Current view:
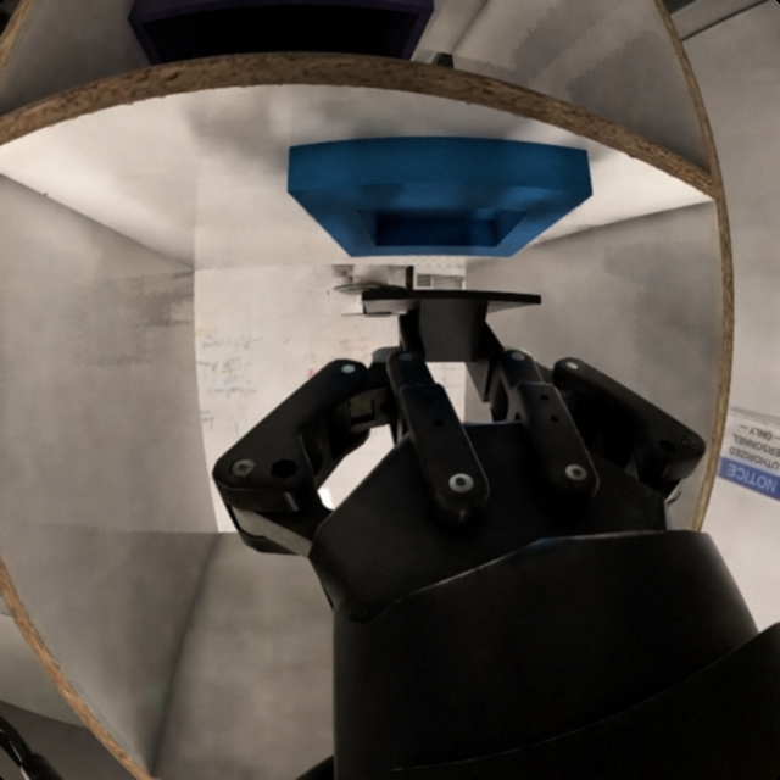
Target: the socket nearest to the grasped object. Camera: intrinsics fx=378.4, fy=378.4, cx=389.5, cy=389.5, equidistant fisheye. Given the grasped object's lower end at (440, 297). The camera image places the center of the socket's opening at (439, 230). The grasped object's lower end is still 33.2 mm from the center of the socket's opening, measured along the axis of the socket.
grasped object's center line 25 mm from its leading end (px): (440, 354)
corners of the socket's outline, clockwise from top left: (356, 209), (530, 211), (495, 247), (376, 246)
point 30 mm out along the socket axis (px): (440, 292)
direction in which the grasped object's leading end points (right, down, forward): [-0.01, -0.99, -0.14]
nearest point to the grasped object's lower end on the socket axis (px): (441, 299)
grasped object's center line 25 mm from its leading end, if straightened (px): (440, 354)
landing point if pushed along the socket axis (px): (438, 224)
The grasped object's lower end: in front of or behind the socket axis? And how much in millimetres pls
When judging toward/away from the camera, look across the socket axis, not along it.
Hard to tell from this view: somewhere between 12.0 mm in front and 2.0 mm in front. A closer look or another angle would help.
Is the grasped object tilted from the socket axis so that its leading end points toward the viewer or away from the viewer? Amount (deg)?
away, 1°
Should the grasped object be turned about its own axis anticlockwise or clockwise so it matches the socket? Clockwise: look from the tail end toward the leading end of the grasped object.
anticlockwise
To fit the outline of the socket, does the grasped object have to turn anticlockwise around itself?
yes
